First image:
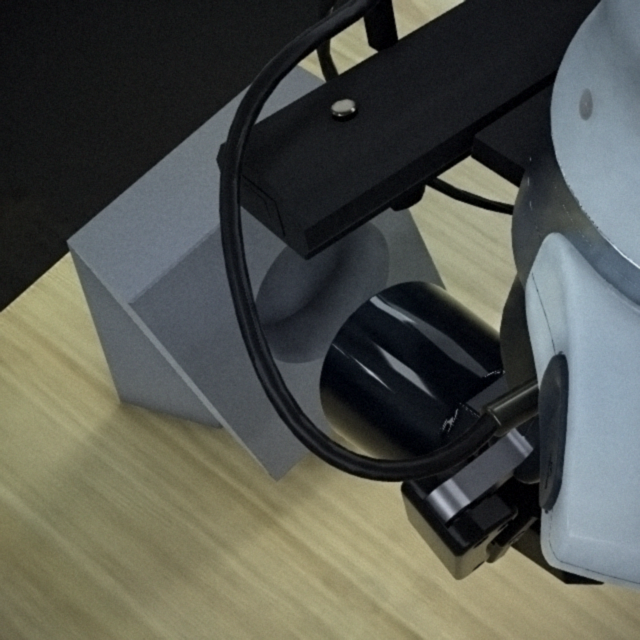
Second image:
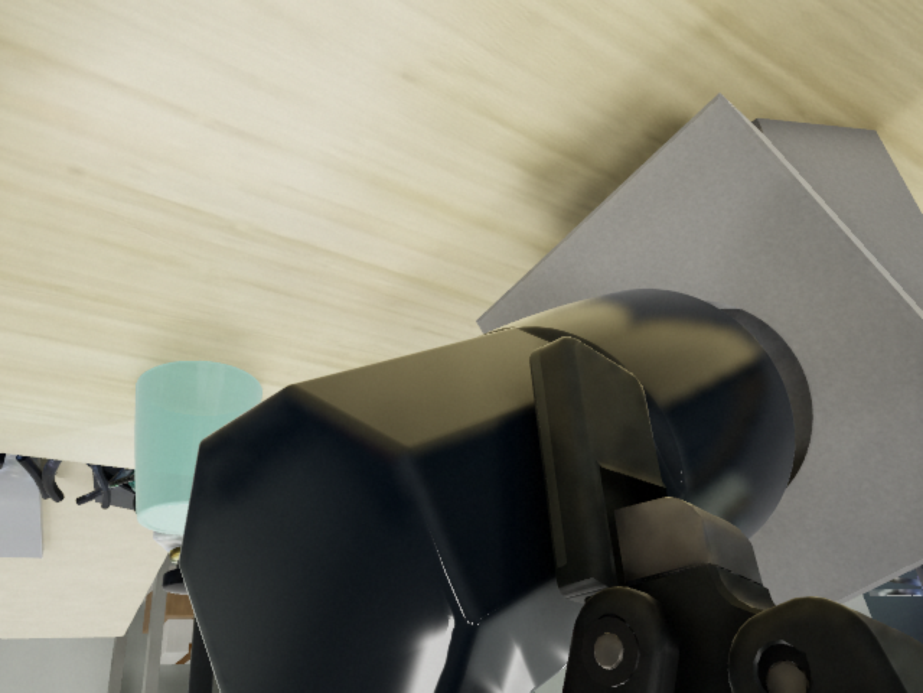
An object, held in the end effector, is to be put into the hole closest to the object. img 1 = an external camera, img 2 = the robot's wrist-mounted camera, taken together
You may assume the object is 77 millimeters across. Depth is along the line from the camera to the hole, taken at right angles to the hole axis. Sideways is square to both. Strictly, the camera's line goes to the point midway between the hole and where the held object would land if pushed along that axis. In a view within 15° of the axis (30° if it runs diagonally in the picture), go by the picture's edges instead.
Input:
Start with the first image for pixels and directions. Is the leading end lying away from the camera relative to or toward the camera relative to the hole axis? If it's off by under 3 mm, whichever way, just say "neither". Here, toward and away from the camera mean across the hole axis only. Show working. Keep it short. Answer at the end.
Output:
The first image: leading end at (392, 362), hole at (323, 291)
The second image: leading end at (646, 427), hole at (692, 411)
Let g be the gap along the axis, d the offset away from the first image's camera, and s the offset downward in the first image
s ≈ 5.2 mm
In the first image it looks 42.5 mm out along the axis: 0.75 g + 0.66 d = 42.5
In the second image it looks 3.2 mm across the axis (down is positive): -0.75 d - 0.66 s = 3.2
Solving: g = 64.4 mm, d = -8.8 mm
=> Toward
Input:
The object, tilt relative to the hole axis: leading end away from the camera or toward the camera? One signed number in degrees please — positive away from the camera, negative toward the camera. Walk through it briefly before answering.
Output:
Leading end at (392, 362)
50 mm back along its center line: (467, 416)
If it were straight, that would be at (470, 426)
The difference has a component of 7.6 px toward the camera
At about 1.32 px/mm, that's 7.6 / 1.32 = 5.8 mm
Its tail end leans asin(5.8 / 50) = 7° that way, so its leading end points away from the camera
=> 7
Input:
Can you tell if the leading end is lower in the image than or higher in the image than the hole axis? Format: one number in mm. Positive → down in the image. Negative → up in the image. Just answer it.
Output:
5.2
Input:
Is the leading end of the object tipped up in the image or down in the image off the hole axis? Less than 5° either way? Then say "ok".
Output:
ok
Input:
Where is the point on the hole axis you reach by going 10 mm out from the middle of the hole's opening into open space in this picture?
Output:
(336, 301)
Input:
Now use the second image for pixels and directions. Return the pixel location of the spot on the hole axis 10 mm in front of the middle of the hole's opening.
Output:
(682, 411)
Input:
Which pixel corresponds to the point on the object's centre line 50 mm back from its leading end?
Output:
(567, 464)
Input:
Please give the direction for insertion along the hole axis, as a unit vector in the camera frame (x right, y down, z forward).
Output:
[0.61, 0.04, 0.79]
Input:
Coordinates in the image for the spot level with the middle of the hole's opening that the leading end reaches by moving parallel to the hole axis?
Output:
(721, 417)
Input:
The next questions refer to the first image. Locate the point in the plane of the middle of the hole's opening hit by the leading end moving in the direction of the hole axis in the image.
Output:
(307, 292)
